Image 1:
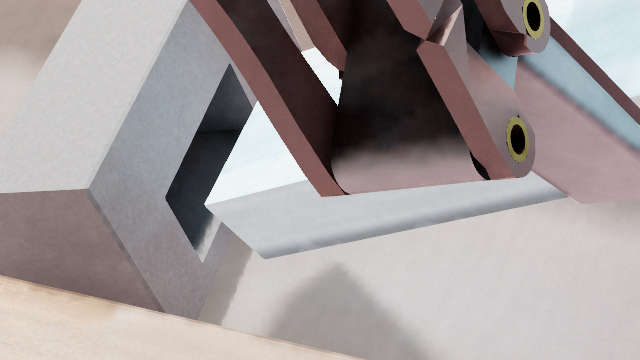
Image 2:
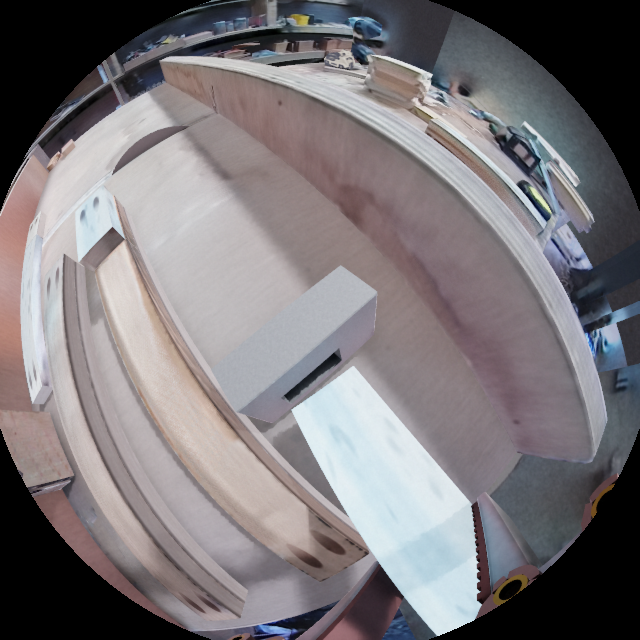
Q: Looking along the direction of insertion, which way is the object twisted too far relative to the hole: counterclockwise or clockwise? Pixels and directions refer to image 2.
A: counterclockwise

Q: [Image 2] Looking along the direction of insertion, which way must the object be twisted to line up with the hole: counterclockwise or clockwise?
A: clockwise

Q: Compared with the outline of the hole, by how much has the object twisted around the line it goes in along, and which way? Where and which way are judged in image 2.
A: Anticlockwise, 4.0°.

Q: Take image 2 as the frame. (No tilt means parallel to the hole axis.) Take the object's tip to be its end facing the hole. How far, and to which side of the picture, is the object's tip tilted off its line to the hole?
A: 8.0° to the right

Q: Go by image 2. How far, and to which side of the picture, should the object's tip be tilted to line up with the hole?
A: 8.0° to the left

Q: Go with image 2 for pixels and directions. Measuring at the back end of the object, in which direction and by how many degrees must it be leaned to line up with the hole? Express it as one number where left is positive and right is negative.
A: -8.0°

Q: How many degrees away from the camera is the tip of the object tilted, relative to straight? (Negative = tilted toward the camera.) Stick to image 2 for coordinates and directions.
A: 20.3°

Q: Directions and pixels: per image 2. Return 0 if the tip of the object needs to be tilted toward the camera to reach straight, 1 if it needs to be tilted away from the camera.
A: 0
